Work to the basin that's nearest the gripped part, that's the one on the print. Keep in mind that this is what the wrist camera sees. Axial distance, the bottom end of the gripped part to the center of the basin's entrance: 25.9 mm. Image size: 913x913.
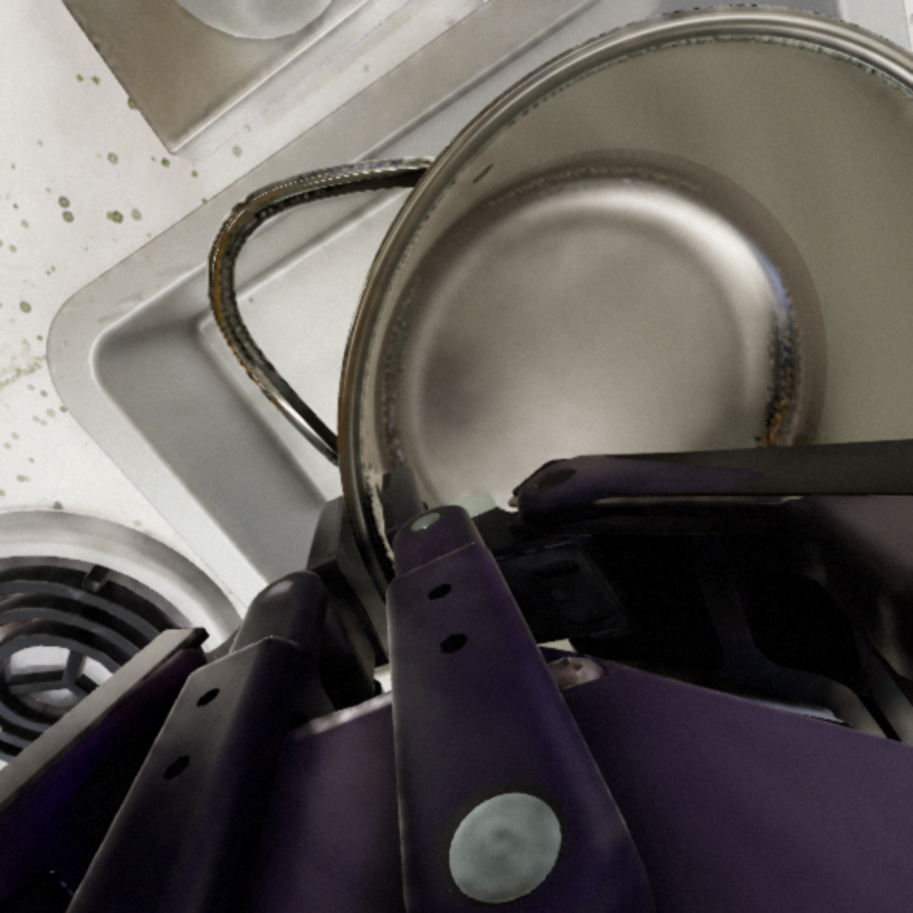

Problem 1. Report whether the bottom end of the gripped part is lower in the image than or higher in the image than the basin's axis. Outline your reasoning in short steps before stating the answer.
Leading end at x=583, y=401, basin at x=518, y=390
Gap along the axis ≈ 25.9 mm
Pushed straight in, it lands at x=560, y=376
Its miss has a component of 14.5 px up in the image
Scale that way ≈ 3.08 px/mm
Offset = 14.5 / 3.08 = 4.7 mm
=> higher
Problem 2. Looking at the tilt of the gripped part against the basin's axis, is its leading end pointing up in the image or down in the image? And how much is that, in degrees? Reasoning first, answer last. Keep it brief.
Leading end at x=583, y=401
50 mm back along its center line: x=673, y=422
If it were straight, that would be at x=651, y=476
The difference has a component of 51.9 px up in the image
At about 4.73 px/mm, that's 51.9 / 4.73 = 11.0 mm
Its tail end leans asin(11.0 / 50) = 13° that way, so its leading end points down in the image
=> 13° down
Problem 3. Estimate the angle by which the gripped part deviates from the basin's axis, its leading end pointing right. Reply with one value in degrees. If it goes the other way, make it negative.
-3
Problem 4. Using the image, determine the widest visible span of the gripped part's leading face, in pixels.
390
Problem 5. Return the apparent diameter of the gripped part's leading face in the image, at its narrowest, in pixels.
355
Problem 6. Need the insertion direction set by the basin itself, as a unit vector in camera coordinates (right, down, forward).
[-0.03, -0.45, 0.89]
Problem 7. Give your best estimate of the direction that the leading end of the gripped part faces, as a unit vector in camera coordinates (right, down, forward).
[-0.08, -0.24, 0.97]
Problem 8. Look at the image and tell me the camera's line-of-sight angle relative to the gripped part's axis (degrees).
21
